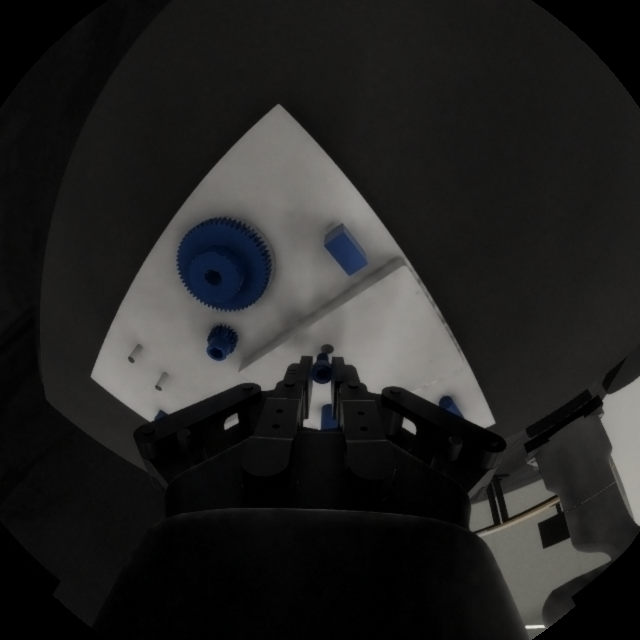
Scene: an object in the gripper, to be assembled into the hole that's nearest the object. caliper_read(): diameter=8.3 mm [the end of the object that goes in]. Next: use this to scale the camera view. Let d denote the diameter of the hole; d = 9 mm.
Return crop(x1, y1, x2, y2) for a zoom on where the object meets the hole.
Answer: crop(290, 310, 390, 410)
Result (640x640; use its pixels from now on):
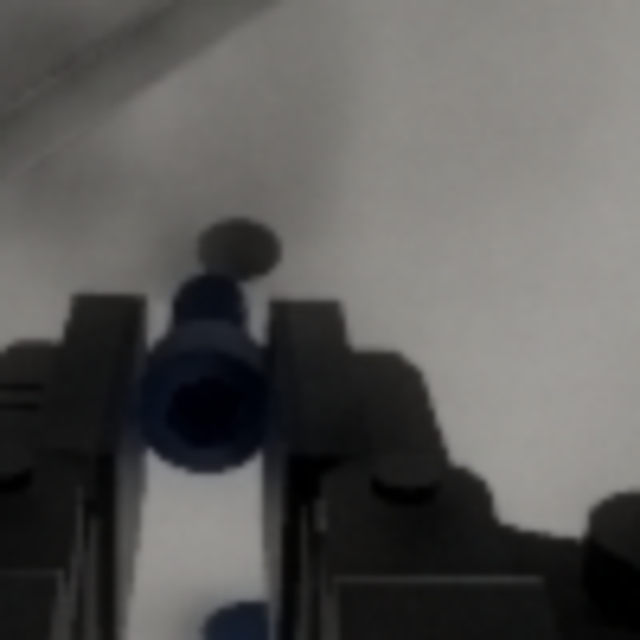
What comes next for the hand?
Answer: Tilt the object's back end 24° to the far side, pivoting on its leading end. Move the object 2.8 mm right and 4.8 mm to the near side. Then slide it straight in.
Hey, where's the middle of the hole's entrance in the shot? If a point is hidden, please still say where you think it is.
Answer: x=238, y=251
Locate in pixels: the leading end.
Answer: x=209, y=308
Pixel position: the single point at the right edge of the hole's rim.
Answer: x=280, y=253
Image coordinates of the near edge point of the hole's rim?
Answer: x=239, y=220
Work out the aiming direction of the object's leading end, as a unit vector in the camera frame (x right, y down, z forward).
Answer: [0.03, -0.21, 0.98]
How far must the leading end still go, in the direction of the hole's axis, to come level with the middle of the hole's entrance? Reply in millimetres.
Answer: 4.1 mm
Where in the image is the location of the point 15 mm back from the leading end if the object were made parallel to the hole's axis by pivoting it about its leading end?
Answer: x=203, y=411
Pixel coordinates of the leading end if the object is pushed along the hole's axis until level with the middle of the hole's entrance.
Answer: x=210, y=281
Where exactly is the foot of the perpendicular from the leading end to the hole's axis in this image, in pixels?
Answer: x=237, y=277
